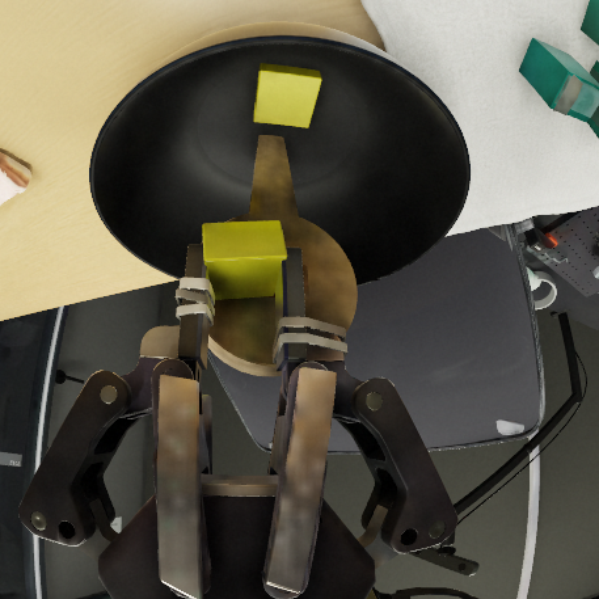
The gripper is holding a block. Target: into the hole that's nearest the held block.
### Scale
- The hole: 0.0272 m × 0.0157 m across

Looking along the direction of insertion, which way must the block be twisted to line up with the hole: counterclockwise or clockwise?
clockwise
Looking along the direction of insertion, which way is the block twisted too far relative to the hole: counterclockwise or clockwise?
counterclockwise
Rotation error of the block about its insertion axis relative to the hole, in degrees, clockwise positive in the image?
-7
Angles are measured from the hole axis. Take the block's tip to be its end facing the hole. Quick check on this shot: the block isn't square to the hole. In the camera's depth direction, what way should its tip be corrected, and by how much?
Away from the camera, 2°
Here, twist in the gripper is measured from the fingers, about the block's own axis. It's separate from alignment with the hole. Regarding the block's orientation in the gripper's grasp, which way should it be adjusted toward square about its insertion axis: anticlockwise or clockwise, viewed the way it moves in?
Clockwise
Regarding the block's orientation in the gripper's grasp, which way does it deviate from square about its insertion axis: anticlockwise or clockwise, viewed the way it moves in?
Anticlockwise
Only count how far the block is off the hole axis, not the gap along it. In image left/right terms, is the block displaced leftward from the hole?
Yes
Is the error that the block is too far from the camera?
No
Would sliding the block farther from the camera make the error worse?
No
